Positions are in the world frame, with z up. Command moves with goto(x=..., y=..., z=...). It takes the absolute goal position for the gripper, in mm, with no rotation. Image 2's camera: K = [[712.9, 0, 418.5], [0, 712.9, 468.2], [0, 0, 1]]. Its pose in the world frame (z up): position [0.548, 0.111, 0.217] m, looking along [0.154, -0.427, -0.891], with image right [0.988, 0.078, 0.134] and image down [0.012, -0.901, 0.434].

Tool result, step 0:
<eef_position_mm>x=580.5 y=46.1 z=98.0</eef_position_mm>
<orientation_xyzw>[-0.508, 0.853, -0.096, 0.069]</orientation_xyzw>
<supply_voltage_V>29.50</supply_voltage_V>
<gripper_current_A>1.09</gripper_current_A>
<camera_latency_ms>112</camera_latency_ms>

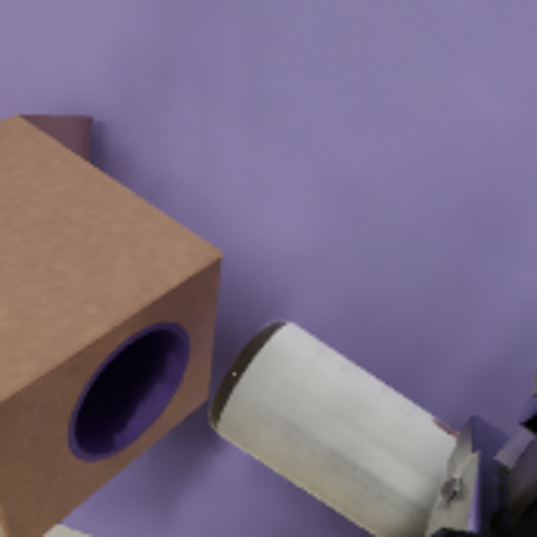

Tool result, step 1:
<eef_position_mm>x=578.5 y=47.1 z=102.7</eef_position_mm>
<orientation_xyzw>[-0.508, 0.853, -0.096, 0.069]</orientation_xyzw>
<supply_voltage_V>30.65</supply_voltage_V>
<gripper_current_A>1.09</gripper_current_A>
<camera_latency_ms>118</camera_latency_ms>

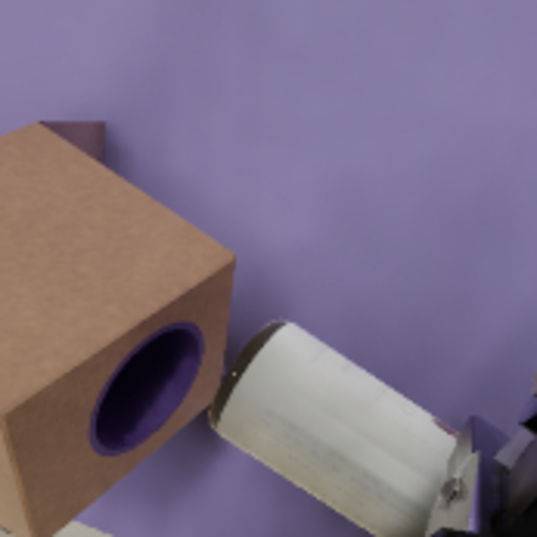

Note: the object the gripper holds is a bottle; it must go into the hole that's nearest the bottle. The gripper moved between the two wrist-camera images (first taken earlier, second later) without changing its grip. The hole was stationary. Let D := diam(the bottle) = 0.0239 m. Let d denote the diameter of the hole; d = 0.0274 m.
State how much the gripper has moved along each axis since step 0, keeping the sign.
x=-2.0 y=1.0 z=4.7
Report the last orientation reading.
[-0.508, 0.853, -0.096, 0.069]
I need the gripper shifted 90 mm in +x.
goto(x=668.5, y=47.1, z=102.7)
